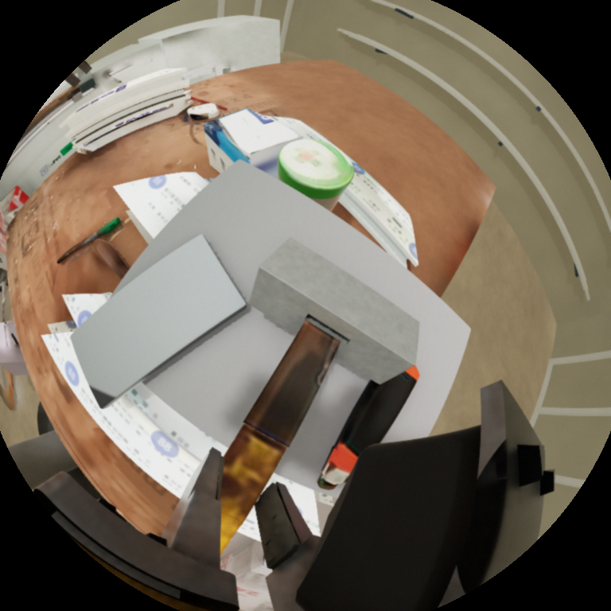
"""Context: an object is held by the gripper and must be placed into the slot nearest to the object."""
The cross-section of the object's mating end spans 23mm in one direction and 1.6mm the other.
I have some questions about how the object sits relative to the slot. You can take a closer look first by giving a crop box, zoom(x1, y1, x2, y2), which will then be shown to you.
zoom(220, 290, 390, 460)
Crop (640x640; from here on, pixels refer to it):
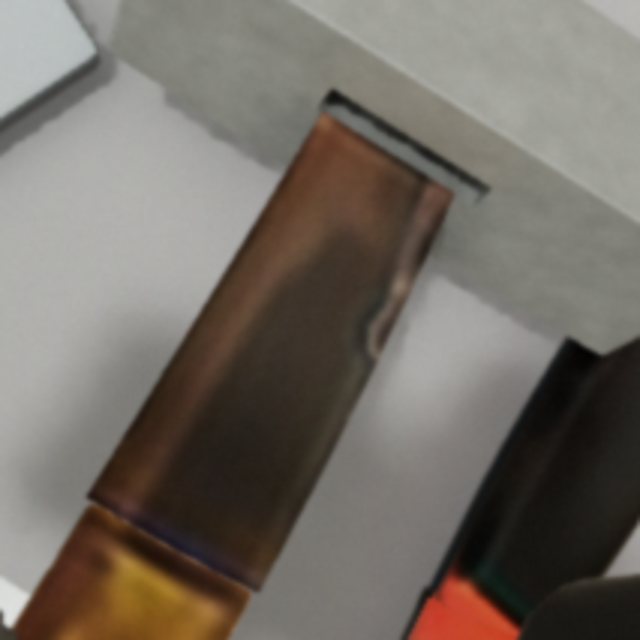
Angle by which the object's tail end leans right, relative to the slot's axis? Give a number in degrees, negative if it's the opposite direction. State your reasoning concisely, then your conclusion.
Leading end at x=388, y=154
50 mm back along its center line: x=222, y=459
If it were straight, that would be at x=231, y=455
The difference has a component of 7.1 px left
At about 8.56 px/mm, that's 7.1 / 8.56 = 0.8 mm
Its tail end leans asin(0.8 / 50) = 1° that way, so its leading end points right
Answer: -1
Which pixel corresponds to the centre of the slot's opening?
x=404, y=149
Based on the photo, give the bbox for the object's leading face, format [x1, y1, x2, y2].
[321, 110, 455, 195]
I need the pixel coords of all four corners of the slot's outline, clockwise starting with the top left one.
x=331, y=87, x=493, y=188, x=472, y=207, x=316, y=110
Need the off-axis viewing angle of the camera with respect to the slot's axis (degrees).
51°
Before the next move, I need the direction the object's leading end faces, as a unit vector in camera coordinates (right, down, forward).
[0.43, -0.67, 0.60]
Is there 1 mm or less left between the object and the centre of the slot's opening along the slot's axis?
yes
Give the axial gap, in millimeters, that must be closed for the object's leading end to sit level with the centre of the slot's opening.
0.8 mm
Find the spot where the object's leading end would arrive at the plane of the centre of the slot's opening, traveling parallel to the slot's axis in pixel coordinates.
x=390, y=150
